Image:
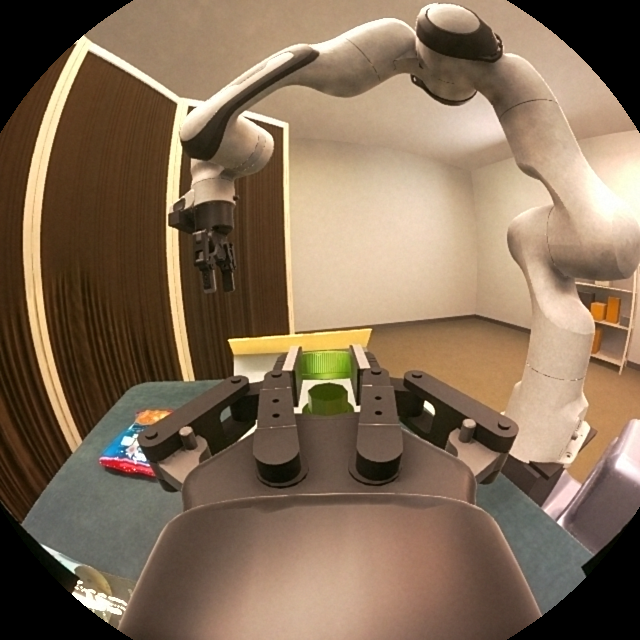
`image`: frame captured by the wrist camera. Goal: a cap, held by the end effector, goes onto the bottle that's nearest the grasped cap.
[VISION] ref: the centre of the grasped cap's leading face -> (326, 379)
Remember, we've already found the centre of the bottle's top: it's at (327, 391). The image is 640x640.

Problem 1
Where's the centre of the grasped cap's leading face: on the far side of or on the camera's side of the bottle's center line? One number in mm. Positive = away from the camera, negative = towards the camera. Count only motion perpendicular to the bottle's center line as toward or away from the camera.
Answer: 0
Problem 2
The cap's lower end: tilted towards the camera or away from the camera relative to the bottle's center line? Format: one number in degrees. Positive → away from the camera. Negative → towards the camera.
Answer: -26
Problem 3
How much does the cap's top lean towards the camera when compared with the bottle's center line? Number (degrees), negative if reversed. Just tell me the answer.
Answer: -26
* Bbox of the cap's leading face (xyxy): [301, 378, 351, 380]
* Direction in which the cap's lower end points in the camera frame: [0.03, 0.97, -0.24]
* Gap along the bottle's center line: 8 mm
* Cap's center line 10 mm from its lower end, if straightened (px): (326, 364)
